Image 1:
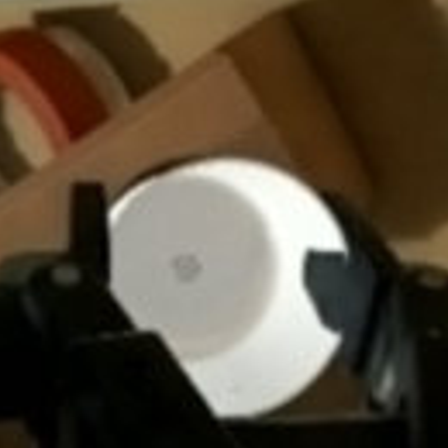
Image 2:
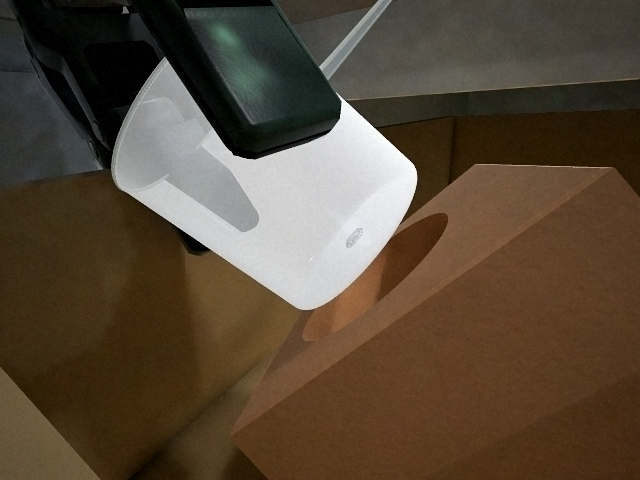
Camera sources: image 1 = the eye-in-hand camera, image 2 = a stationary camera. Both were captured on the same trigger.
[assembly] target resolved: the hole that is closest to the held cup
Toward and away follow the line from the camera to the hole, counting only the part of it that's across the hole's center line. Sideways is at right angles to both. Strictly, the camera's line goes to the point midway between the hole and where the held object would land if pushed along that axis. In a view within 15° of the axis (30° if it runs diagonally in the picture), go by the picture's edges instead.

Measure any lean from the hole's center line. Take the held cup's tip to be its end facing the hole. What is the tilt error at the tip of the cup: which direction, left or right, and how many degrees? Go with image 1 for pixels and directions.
Left, 5.9°
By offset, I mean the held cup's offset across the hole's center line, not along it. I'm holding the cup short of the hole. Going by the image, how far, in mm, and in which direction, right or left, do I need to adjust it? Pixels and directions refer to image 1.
4 mm, right
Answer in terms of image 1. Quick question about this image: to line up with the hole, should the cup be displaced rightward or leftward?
It should be displaced rightward.
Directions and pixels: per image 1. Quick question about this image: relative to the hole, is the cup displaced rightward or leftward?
It's displaced leftward.
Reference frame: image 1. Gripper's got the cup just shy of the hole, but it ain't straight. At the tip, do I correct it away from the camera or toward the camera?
Toward
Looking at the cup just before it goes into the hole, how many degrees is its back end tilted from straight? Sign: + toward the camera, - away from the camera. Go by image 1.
+12.4°
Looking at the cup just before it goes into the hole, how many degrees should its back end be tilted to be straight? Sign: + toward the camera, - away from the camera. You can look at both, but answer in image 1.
-12.4°
